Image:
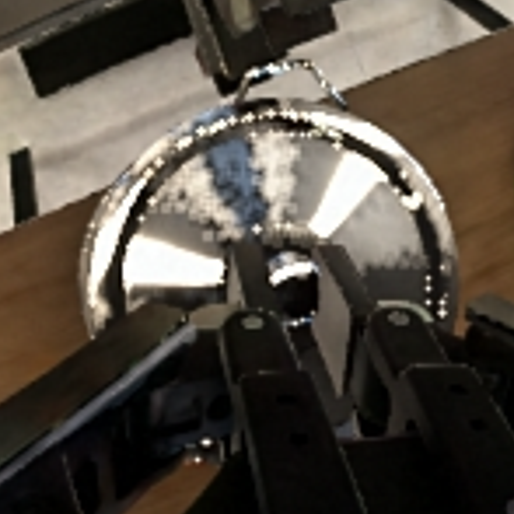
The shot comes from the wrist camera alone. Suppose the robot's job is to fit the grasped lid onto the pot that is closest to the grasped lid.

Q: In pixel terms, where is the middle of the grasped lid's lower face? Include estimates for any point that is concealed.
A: (281, 287)

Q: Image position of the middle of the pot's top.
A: (235, 282)

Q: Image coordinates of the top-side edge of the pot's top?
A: (237, 123)

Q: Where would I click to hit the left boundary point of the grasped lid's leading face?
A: (90, 287)

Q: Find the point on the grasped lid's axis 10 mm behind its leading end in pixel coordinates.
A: (289, 289)

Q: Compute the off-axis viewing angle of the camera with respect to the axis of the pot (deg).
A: 14 degrees

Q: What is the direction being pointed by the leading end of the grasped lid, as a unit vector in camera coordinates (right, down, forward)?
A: [0.01, 0.03, 1.00]

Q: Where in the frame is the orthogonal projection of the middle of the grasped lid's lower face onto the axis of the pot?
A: (252, 316)

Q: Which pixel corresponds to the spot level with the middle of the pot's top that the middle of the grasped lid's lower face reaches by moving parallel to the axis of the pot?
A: (259, 258)

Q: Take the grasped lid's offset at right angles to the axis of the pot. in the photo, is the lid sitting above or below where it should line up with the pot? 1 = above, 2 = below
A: 1

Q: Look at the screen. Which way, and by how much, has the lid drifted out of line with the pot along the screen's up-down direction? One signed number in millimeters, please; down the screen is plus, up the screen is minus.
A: -8 mm

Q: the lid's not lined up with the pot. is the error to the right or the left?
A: to the right

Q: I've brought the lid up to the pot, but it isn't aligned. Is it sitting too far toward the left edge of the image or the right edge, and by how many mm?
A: The right edge, 7 mm

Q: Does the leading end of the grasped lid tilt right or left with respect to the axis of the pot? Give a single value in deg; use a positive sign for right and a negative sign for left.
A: 0

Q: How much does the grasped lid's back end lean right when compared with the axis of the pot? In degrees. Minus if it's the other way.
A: 0

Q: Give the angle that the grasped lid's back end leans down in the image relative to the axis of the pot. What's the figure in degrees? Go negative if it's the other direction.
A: -11

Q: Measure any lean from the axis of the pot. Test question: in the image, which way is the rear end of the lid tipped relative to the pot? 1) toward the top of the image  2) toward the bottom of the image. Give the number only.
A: 1
